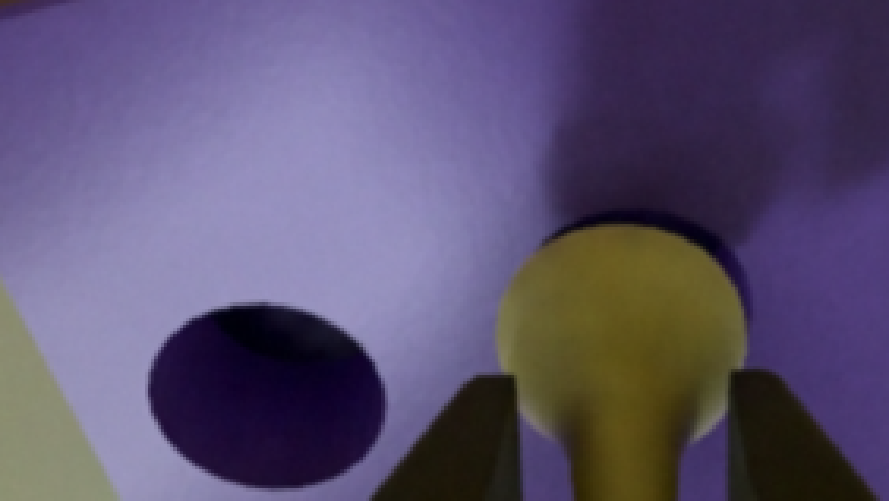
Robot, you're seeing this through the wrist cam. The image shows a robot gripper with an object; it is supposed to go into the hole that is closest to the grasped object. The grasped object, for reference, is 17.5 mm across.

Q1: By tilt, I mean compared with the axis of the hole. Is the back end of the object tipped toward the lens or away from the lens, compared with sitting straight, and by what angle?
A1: Away from the lens, 3°

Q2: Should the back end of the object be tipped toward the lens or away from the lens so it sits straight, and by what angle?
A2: Toward the lens, 3°

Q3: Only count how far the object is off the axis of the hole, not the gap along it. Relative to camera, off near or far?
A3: Near

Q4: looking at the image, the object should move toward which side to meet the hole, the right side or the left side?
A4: the right side

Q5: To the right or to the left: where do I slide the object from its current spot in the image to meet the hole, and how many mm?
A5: To the right, 0.9 mm

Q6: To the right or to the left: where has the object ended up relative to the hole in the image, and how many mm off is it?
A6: To the left, 0.9 mm
